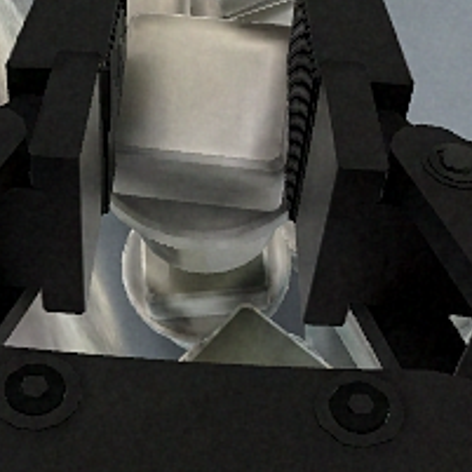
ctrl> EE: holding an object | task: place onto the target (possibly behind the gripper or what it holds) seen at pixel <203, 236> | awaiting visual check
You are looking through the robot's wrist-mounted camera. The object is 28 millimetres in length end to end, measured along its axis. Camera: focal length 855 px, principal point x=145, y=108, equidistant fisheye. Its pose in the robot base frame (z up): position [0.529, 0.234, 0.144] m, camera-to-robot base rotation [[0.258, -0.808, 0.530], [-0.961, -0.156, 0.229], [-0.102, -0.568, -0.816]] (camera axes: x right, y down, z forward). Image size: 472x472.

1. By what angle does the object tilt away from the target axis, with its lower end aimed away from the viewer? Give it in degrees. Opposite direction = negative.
-0.2

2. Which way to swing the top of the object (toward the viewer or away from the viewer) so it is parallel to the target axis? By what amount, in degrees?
toward, 0.2°

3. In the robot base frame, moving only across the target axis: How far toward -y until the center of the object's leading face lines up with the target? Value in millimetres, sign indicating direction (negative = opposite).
-1.5

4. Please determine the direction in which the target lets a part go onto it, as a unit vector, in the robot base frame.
[0.00, 0.00, -1.00]

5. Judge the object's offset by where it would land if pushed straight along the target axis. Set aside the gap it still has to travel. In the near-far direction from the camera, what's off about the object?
It's too near the camera.

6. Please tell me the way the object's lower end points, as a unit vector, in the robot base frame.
[-0.01, 0.03, -1.00]

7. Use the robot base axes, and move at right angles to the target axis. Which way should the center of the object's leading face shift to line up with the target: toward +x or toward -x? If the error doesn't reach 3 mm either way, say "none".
none

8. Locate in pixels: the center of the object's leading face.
x=207, y=209

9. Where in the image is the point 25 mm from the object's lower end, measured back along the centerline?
x=204, y=100

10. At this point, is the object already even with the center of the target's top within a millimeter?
no

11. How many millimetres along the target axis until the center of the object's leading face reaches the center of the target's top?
12.4 mm

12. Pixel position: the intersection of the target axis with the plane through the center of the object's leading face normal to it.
x=199, y=195

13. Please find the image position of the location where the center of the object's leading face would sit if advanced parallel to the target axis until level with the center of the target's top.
x=210, y=249
